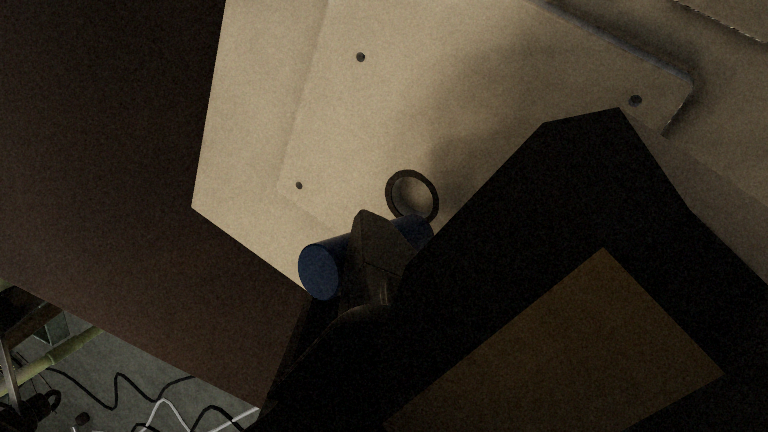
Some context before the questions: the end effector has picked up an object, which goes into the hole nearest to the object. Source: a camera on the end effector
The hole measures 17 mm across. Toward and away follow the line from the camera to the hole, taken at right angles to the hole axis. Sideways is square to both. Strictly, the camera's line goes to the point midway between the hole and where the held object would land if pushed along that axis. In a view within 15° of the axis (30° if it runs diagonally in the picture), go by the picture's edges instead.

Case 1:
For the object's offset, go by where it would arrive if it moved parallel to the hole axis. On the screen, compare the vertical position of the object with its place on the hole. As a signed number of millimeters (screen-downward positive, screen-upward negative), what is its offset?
+11 mm
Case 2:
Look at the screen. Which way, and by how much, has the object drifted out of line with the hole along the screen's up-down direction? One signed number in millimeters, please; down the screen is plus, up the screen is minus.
+11 mm
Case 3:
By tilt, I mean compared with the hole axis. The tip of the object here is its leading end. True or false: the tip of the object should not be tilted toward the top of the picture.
False
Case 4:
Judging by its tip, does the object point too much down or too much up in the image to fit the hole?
down
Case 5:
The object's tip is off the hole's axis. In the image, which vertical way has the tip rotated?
Down
